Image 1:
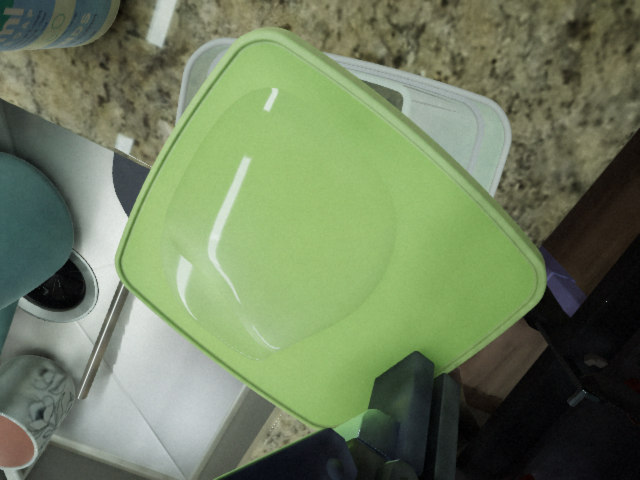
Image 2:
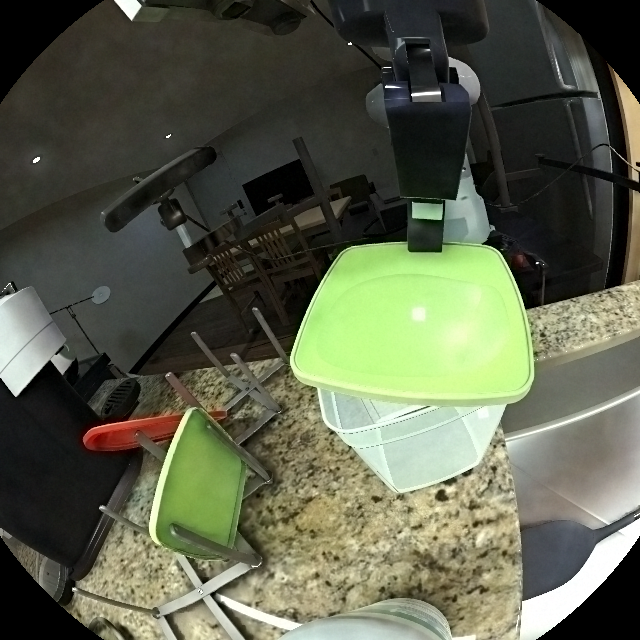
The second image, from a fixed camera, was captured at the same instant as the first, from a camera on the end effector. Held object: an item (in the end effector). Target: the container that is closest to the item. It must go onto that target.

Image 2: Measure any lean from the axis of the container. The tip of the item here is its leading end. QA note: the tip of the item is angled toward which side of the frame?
Left

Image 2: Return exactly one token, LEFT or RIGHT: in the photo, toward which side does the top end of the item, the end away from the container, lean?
RIGHT

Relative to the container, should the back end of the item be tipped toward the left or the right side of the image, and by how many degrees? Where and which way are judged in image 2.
Toward the left side, 8 degrees

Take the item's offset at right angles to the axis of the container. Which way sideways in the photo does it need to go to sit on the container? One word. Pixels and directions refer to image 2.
left

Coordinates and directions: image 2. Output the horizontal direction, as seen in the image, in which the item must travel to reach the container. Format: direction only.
left

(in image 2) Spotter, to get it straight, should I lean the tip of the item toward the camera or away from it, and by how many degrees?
Toward the camera, 11°

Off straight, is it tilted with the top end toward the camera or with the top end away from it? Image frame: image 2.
Top toward

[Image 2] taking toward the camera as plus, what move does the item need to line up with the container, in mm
-1 mm

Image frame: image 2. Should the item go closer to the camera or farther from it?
Farther

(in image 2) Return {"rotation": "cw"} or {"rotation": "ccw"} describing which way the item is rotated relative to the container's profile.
{"rotation": "cw"}

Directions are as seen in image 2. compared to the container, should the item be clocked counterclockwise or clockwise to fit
counterclockwise
